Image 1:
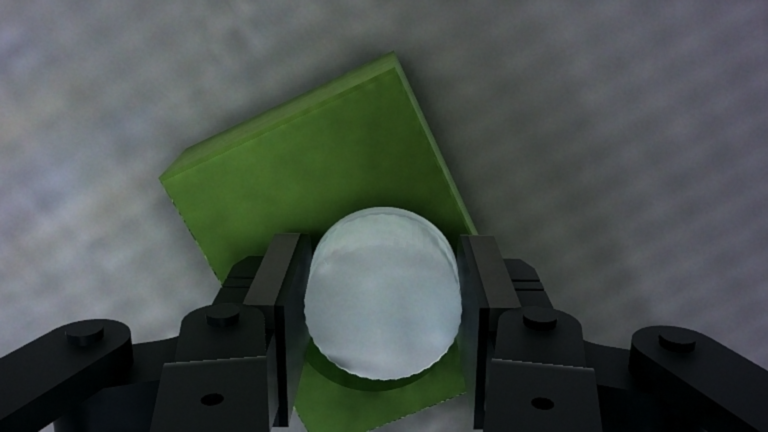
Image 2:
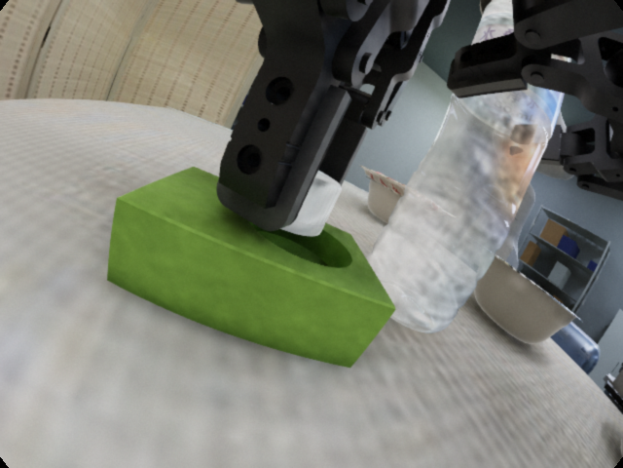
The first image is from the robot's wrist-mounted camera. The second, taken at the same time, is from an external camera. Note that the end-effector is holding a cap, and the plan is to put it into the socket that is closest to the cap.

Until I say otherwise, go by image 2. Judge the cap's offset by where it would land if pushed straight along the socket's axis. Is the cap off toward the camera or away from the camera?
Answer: away from the camera
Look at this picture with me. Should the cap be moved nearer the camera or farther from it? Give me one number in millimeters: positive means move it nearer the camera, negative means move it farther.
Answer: +5.2 mm
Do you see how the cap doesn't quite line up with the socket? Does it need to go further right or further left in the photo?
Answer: It needs to go further right.
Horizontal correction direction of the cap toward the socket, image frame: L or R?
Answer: R
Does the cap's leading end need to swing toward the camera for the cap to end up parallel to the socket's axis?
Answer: Yes
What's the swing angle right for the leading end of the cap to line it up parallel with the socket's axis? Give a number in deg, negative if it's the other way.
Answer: 0
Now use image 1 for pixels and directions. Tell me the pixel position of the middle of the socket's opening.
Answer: [373, 318]
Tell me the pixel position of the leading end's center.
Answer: [383, 277]
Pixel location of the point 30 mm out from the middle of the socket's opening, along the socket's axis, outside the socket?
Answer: [371, 395]
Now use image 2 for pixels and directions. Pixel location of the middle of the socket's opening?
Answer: [300, 233]
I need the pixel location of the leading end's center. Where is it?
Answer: [278, 210]
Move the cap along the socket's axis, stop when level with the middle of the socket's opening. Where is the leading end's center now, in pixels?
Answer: [275, 216]
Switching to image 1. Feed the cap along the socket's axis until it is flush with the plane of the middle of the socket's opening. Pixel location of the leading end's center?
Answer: [383, 272]
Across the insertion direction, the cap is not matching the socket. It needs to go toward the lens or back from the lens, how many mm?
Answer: Back from the lens, 10.5 mm.
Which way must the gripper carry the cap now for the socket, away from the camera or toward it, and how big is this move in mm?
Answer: Away from the camera, 10.5 mm.
